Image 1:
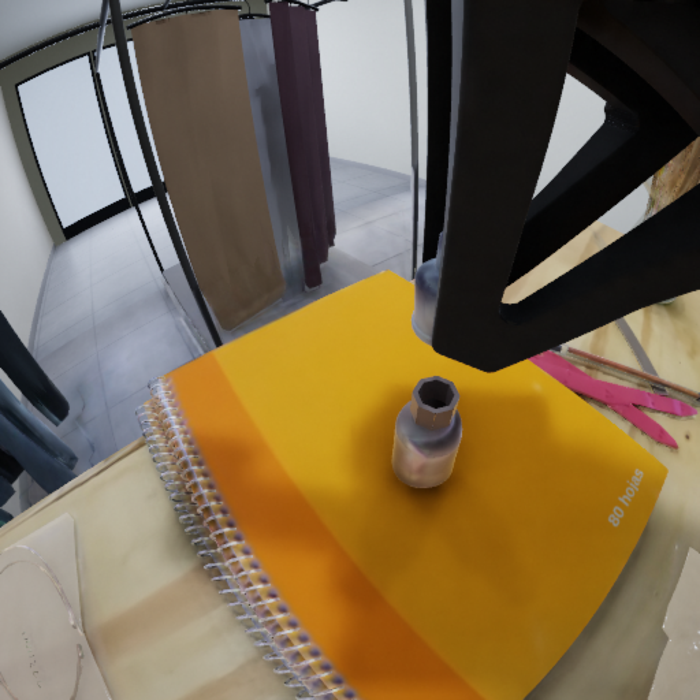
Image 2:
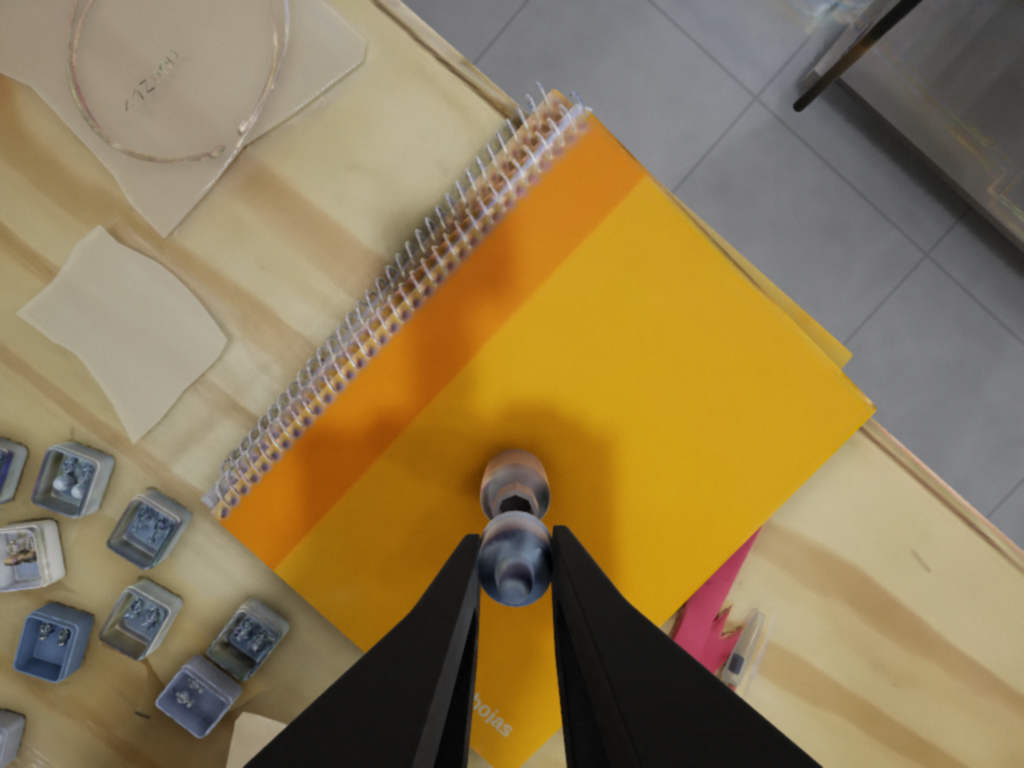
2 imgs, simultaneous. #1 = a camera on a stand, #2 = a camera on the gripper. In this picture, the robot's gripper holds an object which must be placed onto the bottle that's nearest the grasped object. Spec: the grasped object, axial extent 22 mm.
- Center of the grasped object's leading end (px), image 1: (450, 324)
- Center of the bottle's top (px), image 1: (436, 393)
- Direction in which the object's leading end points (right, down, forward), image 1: [0.11, 0.71, 0.70]
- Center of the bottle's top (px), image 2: (515, 512)
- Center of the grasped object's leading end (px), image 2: (516, 547)
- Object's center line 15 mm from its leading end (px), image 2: (515, 574)
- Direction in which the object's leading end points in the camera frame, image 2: [0.02, -0.01, 1.00]
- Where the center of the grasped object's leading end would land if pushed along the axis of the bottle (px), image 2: (516, 514)
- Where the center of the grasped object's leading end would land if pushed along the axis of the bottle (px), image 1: (437, 392)
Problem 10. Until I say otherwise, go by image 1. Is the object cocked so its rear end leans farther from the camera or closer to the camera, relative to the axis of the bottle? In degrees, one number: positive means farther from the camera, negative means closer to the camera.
-1
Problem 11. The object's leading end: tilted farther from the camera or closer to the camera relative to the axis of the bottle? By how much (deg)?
1 degree farther
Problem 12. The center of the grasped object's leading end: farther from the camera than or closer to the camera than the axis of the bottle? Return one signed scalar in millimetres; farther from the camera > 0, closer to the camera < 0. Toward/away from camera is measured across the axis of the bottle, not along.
0
